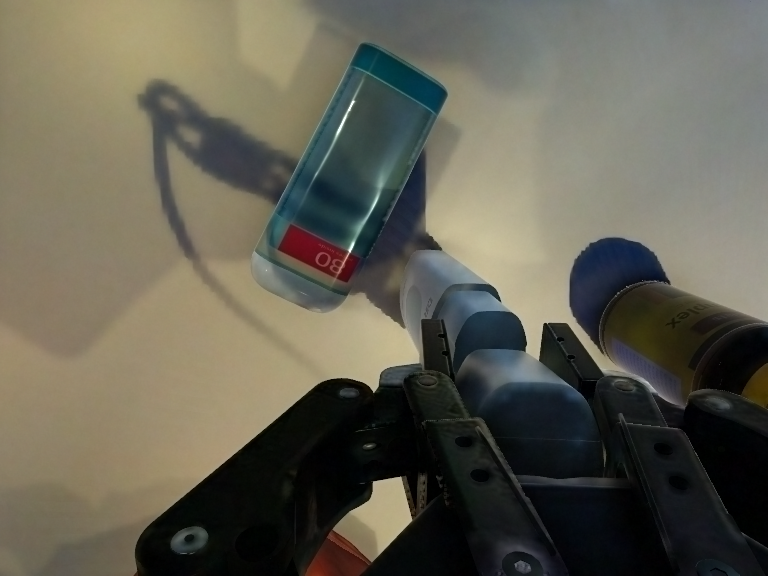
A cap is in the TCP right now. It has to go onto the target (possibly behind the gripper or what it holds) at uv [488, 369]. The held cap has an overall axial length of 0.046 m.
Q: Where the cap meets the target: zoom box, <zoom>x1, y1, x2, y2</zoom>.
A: <zoom>370, 266, 680, 576</zoom>
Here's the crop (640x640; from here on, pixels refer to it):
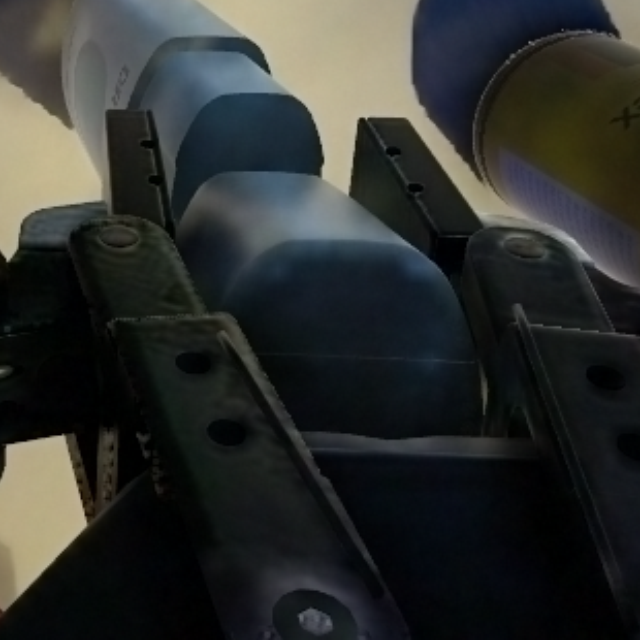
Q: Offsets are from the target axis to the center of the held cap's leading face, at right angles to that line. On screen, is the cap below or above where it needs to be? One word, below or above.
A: below
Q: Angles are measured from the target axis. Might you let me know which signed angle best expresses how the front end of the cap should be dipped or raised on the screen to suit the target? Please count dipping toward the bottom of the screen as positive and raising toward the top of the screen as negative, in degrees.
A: -11°
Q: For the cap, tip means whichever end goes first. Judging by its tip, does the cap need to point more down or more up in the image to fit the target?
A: up
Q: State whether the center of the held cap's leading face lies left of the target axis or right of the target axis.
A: left
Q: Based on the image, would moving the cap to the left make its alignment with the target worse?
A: Yes
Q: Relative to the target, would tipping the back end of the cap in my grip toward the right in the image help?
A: Yes
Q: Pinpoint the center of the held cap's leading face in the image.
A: (261, 328)
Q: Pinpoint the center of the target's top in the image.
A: (245, 214)
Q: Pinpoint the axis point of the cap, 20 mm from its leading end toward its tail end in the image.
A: (290, 377)
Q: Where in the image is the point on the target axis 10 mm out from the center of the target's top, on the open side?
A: (266, 240)
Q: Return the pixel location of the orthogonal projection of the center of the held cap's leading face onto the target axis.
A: (290, 270)
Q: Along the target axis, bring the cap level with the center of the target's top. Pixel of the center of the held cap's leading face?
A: (219, 266)
